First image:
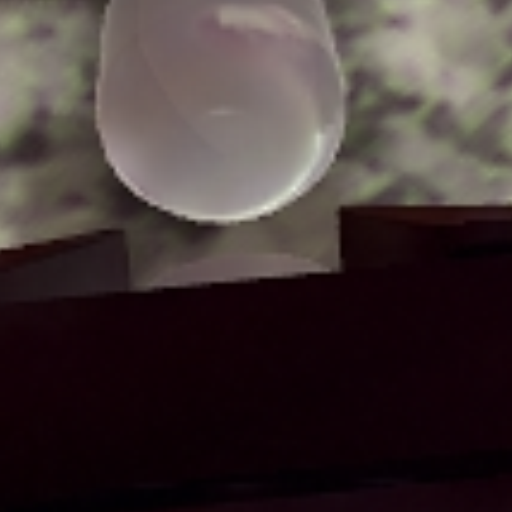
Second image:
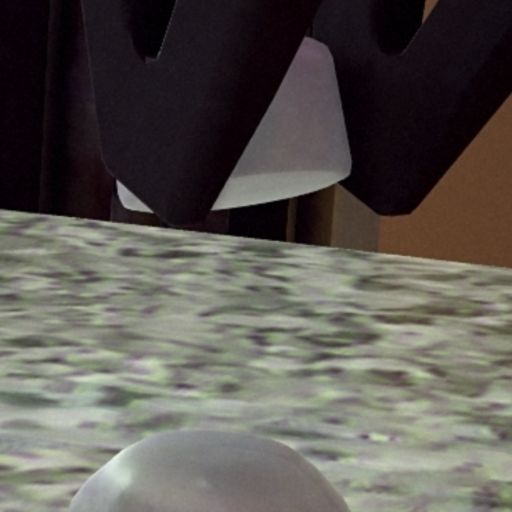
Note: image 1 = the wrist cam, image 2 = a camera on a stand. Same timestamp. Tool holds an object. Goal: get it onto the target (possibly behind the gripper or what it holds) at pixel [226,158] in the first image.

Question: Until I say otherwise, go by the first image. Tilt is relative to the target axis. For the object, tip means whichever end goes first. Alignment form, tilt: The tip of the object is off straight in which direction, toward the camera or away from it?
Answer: The tip is off straight by 22° toward the camera.
